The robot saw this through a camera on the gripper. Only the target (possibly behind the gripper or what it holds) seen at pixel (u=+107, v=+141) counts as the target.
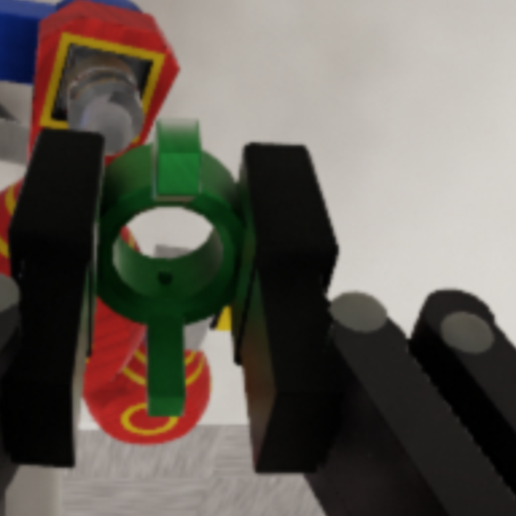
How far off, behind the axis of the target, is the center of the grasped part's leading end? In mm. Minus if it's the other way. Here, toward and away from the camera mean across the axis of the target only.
-1
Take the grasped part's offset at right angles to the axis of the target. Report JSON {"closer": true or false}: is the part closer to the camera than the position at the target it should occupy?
{"closer": true}
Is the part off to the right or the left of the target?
It's off to the right.
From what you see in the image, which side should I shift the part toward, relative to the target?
The left
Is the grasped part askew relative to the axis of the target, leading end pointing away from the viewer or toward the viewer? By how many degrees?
Away, 9°
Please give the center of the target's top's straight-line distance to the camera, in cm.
10.9 cm
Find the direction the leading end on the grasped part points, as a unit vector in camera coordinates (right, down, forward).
[-0.10, -0.41, 0.91]
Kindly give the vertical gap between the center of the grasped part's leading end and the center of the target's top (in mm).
19 mm
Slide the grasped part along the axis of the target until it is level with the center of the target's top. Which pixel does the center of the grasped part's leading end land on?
(150, 127)
